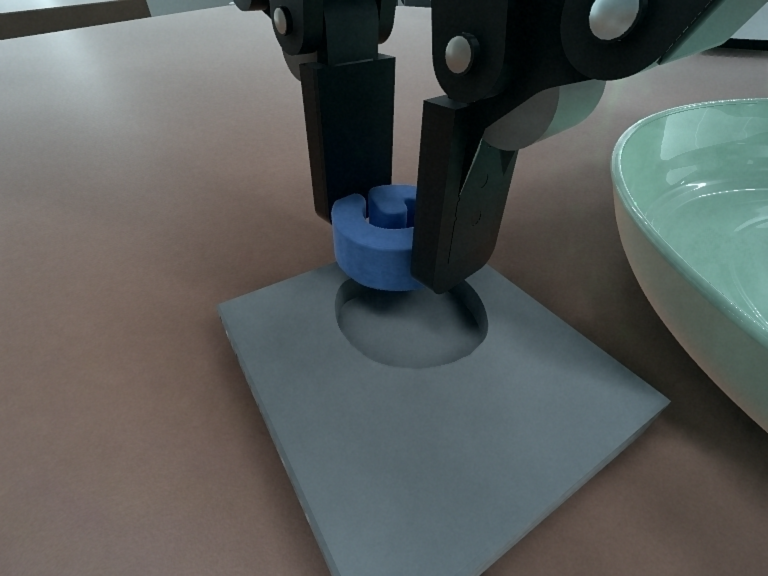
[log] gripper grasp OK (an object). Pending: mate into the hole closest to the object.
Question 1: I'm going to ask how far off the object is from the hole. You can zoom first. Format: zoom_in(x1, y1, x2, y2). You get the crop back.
zoom_in(260, 180, 550, 470)
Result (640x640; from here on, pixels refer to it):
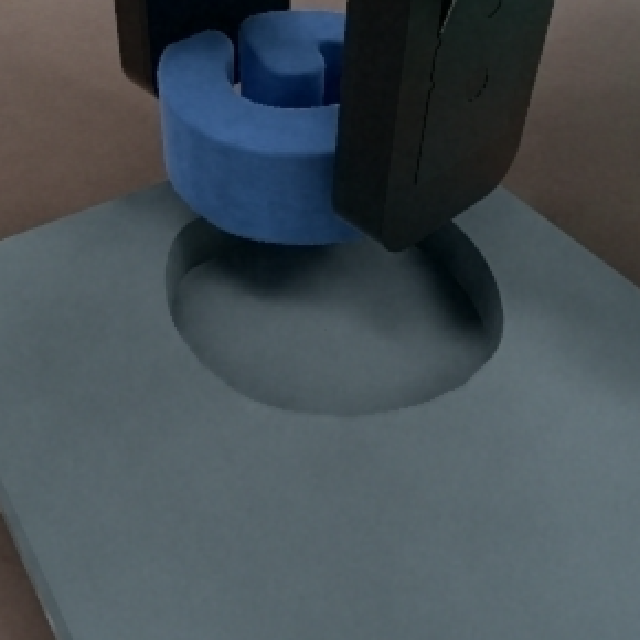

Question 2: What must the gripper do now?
Move the object 4.3 mm right and 17.9 mm to the near side. Then guide it straight in.
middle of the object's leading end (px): (295,162)
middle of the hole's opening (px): (328,283)
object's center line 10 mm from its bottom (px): (297,89)
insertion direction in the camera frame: [0.00, 0.75, 0.66]
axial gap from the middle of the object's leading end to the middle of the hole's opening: 2.4 mm
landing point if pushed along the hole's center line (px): (295,178)
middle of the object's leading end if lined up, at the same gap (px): (329,267)
